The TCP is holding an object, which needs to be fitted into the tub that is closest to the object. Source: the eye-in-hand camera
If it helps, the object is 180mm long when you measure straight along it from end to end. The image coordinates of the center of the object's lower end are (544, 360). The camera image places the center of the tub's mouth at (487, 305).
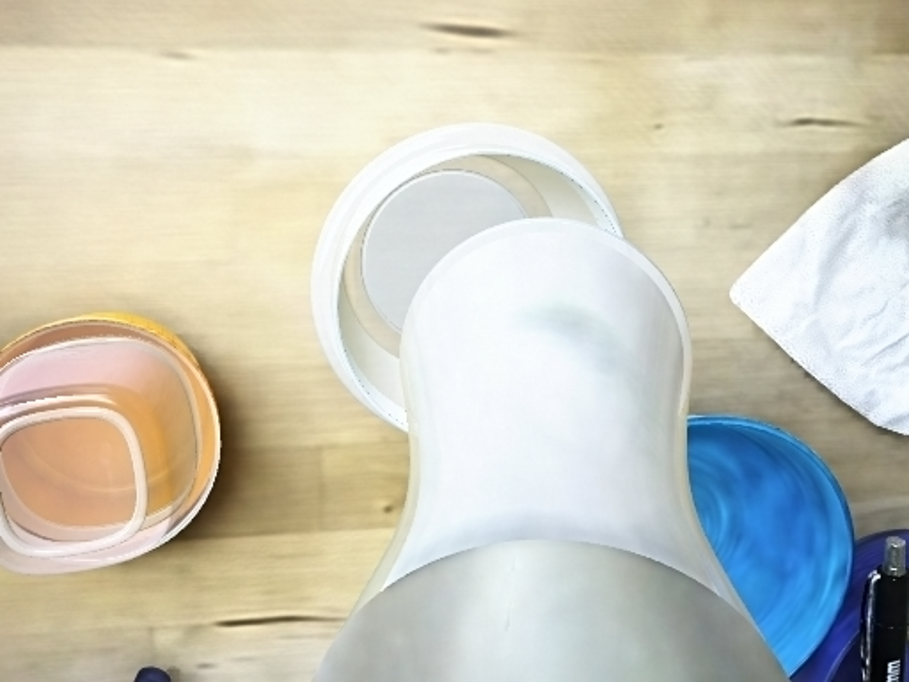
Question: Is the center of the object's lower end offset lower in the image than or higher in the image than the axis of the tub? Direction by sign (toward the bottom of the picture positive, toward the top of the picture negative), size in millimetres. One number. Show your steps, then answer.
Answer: Leading end at (544, 360), tub at (487, 305)
Gap along the axis ≈ 66.0 mm
Pushed straight in, it lands at (485, 291)
Its miss has a component of 13.9 px toward the top of the picture
Scale that way ≈ 3.52 px/mm
Offset = 13.9 / 3.52 = 3.9 mm
Final answer: -3.9

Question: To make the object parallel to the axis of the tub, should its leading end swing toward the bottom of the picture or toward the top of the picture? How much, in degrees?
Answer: down, 1°
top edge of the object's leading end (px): (547, 216)
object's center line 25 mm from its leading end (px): (544, 400)
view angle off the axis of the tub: 18°
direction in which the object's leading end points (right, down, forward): [0.08, -0.29, 0.95]
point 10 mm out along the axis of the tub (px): (494, 314)
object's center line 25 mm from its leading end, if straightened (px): (576, 397)
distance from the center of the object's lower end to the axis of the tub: 4.0 mm
